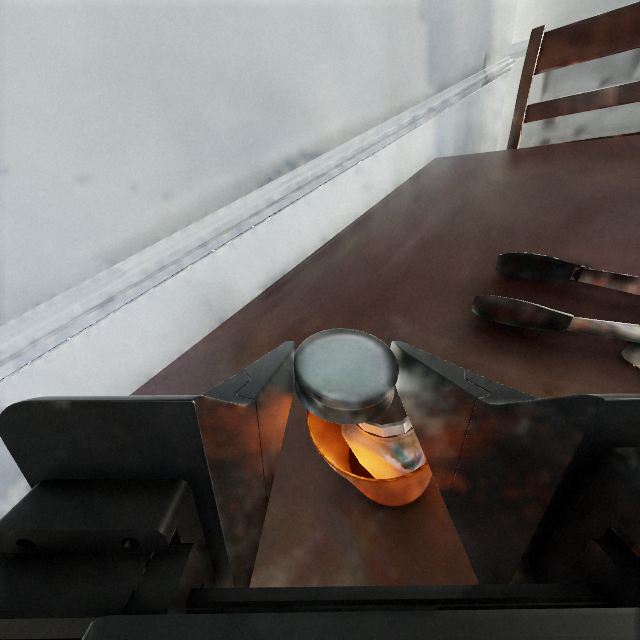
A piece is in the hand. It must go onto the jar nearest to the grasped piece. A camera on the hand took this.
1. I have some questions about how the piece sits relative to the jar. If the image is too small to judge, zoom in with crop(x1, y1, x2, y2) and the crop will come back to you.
crop(240, 290, 480, 530)
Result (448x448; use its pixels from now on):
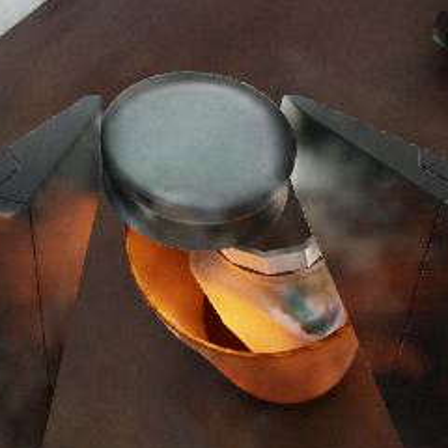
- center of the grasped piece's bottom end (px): (193, 168)
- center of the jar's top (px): (264, 187)
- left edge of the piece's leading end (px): (100, 173)
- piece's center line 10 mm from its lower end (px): (196, 136)
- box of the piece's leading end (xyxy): [101, 108, 287, 252]
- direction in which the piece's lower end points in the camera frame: [-0.01, 0.83, 0.56]
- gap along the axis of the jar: 17.9 mm
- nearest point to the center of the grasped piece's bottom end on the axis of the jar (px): (256, 145)
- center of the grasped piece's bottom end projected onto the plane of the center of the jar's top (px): (208, 208)
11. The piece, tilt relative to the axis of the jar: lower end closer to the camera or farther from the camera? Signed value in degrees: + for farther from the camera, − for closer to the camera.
-6
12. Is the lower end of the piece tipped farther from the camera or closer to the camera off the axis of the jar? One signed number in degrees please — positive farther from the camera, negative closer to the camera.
-6
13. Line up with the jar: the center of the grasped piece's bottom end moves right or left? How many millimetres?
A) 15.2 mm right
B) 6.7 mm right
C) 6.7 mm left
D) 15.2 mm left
A
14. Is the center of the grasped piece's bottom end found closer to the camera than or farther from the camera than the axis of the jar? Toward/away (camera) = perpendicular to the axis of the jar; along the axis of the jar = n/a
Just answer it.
closer
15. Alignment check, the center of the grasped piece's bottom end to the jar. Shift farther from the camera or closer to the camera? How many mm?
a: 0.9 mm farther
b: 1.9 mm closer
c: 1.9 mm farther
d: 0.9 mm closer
c
